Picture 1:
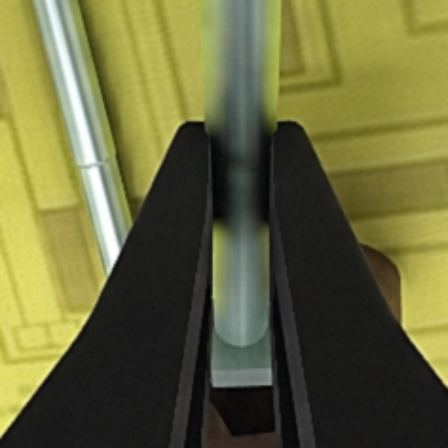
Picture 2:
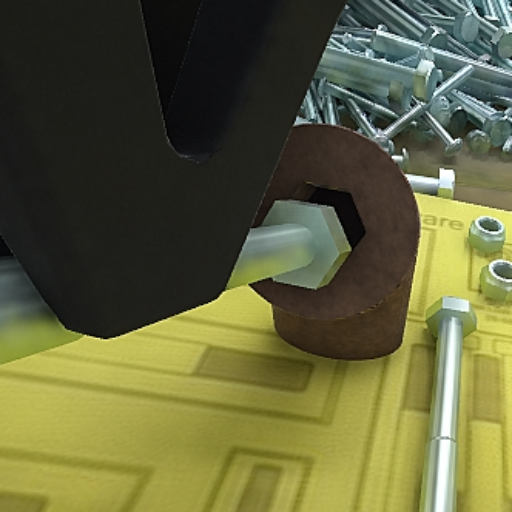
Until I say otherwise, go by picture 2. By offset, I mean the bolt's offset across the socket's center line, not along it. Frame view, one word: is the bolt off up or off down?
down

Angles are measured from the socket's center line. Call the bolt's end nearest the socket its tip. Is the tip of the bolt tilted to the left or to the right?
The tip is tilted to the right.

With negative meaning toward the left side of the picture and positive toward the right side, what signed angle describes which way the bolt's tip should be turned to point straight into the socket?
-15°

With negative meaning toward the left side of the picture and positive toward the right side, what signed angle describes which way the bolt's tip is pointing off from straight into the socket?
+15°

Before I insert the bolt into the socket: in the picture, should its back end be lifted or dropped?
Lifted

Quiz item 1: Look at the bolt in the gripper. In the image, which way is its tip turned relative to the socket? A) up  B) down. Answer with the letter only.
A
